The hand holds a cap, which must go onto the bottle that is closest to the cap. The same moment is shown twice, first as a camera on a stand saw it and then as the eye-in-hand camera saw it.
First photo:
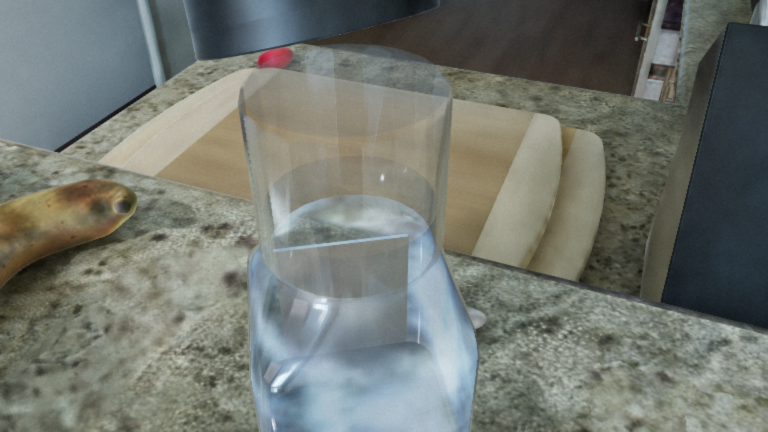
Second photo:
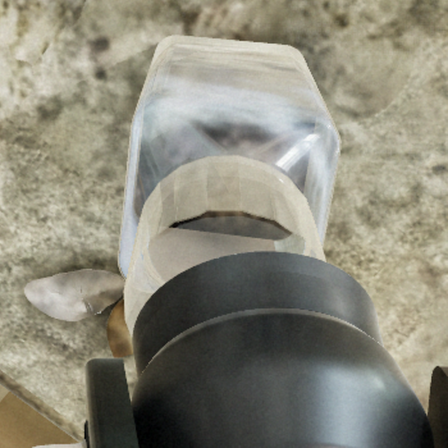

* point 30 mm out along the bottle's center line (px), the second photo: [228, 385]

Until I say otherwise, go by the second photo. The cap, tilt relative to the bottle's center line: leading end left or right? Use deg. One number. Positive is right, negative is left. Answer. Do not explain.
-5
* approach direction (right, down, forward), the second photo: [0.18, -0.33, 0.93]
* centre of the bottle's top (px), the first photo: [345, 84]
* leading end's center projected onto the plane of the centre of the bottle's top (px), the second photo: [250, 311]
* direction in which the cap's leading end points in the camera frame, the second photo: [0.05, -0.63, 0.77]
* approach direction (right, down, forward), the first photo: [0.00, 0.80, 0.60]
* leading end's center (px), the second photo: [252, 337]
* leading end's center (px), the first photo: [318, 32]
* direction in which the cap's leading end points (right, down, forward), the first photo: [0.21, 0.92, 0.32]
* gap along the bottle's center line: 12 mm
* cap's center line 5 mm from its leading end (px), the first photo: [312, 5]
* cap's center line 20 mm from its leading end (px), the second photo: [267, 421]
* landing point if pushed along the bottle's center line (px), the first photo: [322, 87]
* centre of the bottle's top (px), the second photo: [226, 310]

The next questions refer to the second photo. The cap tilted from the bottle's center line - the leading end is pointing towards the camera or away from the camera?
towards

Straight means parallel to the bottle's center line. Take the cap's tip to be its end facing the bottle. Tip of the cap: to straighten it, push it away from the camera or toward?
Away

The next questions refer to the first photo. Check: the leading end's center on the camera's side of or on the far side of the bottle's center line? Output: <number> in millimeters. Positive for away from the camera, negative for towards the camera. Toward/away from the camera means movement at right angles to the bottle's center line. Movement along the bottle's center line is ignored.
-1

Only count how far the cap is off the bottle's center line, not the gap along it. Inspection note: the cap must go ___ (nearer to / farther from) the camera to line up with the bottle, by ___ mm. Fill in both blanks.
Farther from, 1 mm

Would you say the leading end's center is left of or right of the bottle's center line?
left
